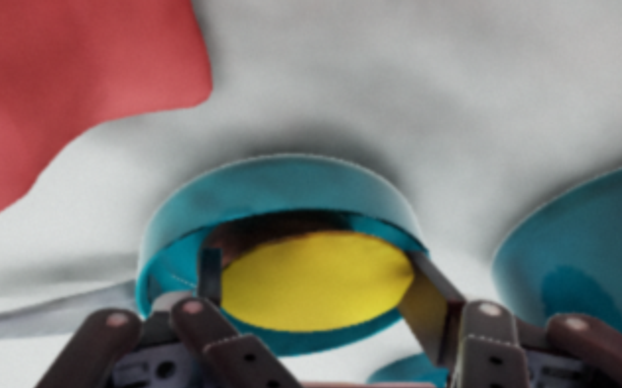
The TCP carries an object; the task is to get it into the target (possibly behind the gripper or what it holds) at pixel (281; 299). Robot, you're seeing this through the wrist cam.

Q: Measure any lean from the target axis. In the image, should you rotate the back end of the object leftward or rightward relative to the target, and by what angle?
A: Rightward, 2°
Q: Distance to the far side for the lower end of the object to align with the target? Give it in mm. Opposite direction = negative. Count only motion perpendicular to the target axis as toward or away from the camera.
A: 22.4
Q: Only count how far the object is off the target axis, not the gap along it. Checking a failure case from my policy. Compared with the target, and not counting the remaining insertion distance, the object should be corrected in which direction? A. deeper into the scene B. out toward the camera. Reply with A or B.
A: A
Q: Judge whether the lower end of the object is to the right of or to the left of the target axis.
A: right
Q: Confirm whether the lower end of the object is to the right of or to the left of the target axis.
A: right
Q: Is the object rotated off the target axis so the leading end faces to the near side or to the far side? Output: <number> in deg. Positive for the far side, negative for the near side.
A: -1
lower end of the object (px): (311, 285)
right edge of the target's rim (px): (428, 282)
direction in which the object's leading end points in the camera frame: [0.00, -0.81, 0.58]
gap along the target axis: 7.9 mm
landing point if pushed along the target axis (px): (308, 265)
